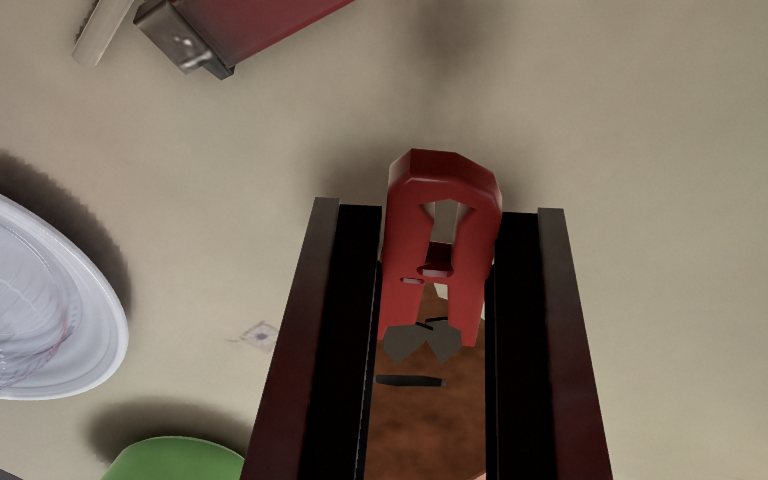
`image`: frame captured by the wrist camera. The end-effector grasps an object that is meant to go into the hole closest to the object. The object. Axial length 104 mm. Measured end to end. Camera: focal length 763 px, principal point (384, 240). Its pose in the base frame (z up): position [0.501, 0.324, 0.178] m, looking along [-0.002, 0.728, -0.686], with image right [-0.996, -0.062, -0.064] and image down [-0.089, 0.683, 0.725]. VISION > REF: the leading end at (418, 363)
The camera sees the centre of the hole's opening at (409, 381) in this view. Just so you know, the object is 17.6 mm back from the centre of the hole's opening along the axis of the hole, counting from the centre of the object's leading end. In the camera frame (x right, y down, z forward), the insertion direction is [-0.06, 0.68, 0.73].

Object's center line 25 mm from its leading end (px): (424, 335)
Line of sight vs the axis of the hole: 33 degrees
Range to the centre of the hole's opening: 22.7 cm
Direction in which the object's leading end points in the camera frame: [-0.01, 0.42, 0.91]
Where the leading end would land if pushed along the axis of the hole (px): (413, 397)
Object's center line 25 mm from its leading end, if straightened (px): (428, 306)

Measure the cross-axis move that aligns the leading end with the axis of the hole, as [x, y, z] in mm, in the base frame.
[1.3, 0.0, -5.6]

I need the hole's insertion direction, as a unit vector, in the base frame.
[0.00, 1.00, 0.00]

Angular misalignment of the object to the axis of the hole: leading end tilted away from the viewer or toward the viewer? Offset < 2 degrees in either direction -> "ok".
Away

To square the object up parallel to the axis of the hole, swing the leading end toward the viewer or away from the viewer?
Toward

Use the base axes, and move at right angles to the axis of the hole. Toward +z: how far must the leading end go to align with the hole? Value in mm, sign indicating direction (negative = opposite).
-5.6

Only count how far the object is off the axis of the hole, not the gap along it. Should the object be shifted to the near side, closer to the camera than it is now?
No
